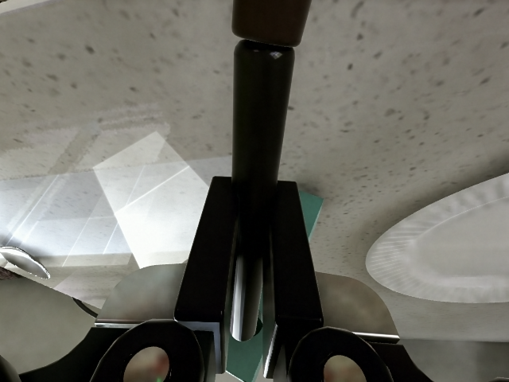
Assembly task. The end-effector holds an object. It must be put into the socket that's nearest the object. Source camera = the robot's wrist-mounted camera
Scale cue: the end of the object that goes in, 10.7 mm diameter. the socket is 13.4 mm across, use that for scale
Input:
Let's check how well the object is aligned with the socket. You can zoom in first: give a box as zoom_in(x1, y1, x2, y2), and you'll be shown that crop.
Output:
zoom_in(190, 262, 310, 382)
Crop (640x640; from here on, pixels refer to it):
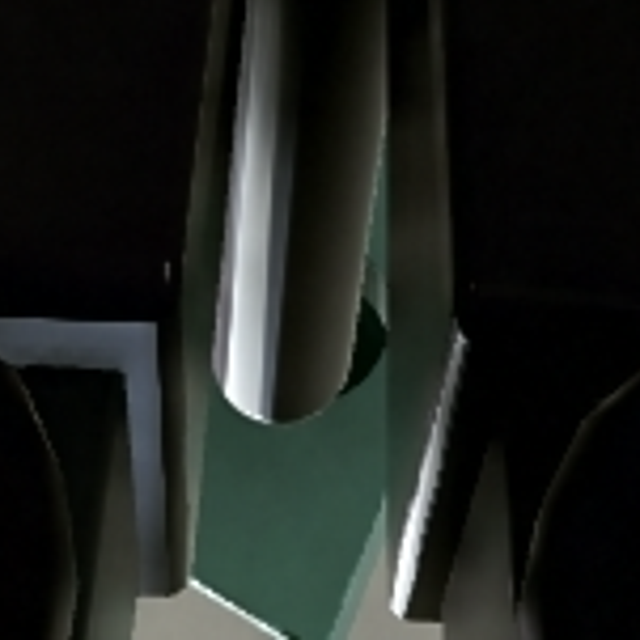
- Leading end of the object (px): (280, 360)
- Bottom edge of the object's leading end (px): (279, 433)
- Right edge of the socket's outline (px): (390, 314)
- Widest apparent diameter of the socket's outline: 170 px
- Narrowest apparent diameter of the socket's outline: 153 px
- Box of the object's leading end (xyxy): [212, 292, 348, 433]
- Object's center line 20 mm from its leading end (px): (290, 221)
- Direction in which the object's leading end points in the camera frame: [-0.06, 0.80, 0.60]
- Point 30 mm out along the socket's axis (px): (296, 213)

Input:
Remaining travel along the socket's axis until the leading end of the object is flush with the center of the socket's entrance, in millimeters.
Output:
Hard to tell from nearly end-on: roughly 8 to 23 mm. A look from the side would settle it.
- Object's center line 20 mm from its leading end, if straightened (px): (262, 295)
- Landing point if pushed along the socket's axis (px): (290, 394)

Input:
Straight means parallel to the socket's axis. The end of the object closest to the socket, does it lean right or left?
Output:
It leans left.

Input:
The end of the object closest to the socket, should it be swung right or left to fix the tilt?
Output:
It should be swung right.

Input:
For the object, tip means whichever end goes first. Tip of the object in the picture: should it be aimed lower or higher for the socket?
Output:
higher

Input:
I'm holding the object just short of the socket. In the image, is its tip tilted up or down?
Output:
Down

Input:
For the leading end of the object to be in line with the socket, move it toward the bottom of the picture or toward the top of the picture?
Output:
Up

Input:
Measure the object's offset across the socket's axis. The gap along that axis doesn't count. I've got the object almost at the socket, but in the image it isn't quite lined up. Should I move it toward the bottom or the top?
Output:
top
